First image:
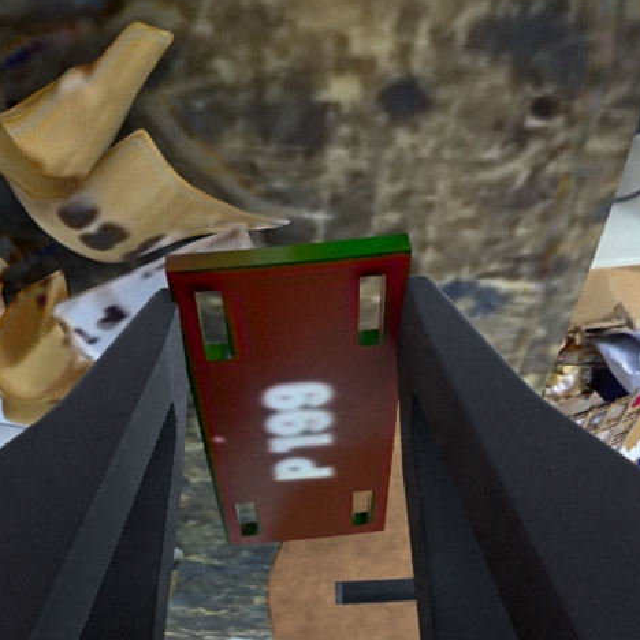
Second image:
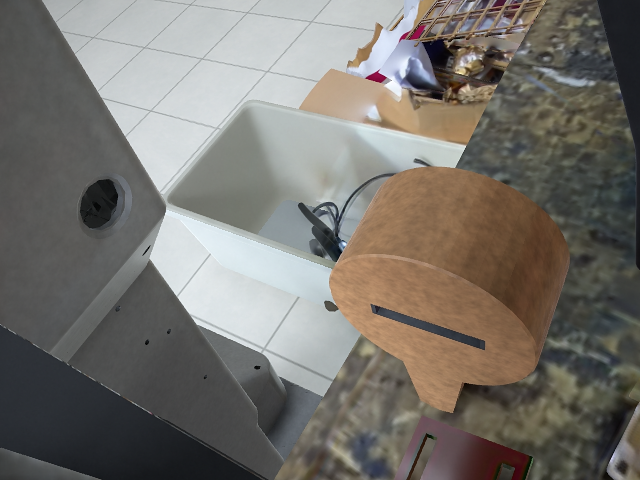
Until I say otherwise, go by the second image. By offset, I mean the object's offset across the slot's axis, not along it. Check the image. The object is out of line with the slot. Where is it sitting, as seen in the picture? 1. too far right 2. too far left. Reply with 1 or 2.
1
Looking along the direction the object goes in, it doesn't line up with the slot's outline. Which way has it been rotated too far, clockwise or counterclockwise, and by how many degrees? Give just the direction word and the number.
counterclockwise 5.6
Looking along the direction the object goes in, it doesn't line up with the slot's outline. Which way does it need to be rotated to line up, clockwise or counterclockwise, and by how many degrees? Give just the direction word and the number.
clockwise 5.6
